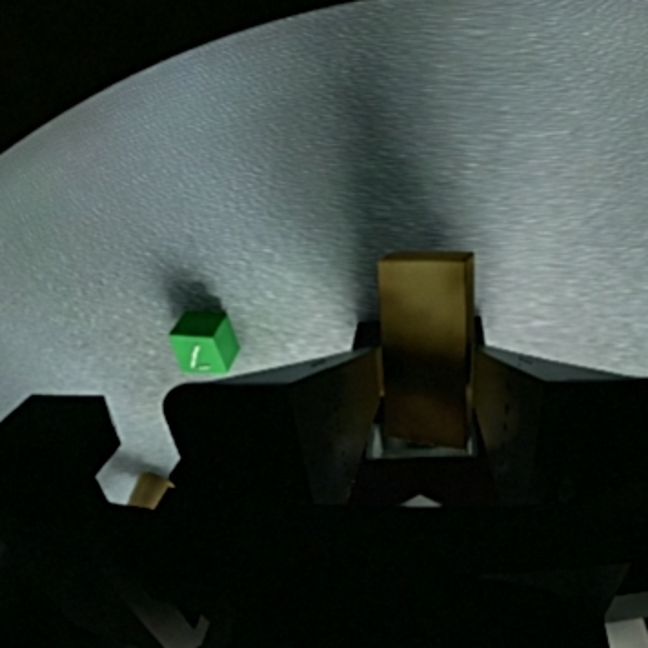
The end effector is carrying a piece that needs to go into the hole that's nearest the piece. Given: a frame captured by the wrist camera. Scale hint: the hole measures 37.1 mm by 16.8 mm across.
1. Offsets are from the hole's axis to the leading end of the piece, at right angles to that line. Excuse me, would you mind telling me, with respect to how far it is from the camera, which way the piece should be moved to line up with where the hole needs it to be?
Farther from the camera
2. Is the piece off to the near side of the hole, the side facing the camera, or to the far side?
near
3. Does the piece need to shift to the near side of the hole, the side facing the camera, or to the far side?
far
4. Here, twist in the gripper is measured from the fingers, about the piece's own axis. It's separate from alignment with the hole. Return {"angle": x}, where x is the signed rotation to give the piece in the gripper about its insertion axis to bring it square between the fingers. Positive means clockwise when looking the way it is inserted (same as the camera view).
{"angle": -19}
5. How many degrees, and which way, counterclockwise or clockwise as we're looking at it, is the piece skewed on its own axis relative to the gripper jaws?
19 degrees clockwise
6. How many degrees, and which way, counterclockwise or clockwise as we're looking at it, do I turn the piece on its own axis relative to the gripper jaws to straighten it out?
19 degrees counterclockwise
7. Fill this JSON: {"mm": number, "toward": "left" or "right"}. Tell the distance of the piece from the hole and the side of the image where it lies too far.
{"mm": 2.5, "toward": "right"}
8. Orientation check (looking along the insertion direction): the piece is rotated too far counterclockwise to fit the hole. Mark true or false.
False
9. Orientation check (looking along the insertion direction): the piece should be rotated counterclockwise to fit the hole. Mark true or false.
True
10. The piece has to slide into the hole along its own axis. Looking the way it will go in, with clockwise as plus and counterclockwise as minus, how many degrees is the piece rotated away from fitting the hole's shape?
+19°
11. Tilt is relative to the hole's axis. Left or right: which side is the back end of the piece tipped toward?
Right
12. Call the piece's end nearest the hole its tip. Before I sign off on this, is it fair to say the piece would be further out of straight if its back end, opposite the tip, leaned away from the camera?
Yes
